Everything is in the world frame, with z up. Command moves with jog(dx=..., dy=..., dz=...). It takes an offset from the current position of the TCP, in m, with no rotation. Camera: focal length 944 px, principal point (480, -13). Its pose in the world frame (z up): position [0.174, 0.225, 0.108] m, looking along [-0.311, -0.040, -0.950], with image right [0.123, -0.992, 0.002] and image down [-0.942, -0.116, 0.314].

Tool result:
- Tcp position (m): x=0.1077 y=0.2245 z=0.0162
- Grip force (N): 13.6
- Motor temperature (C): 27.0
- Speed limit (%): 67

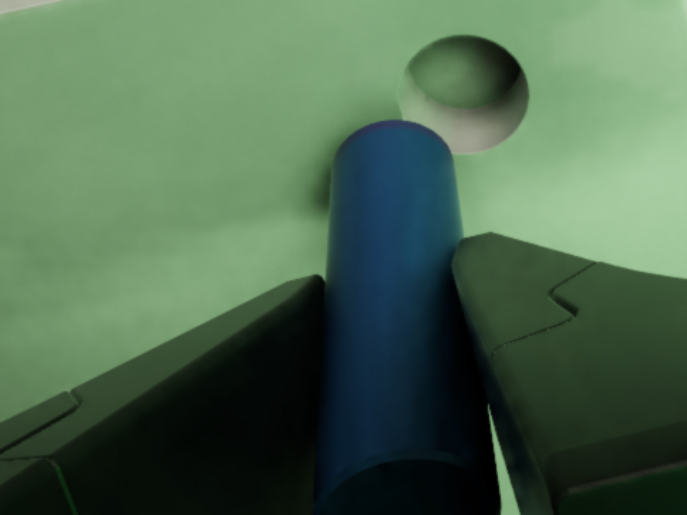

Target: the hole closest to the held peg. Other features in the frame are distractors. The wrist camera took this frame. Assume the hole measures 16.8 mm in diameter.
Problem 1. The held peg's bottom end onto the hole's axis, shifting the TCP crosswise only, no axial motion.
jog(dx=0.0106, dy=-0.0080, dz=0.0000)

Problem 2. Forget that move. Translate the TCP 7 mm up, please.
jog(dx=0.0000, dy=0.0000, dz=0.0070)
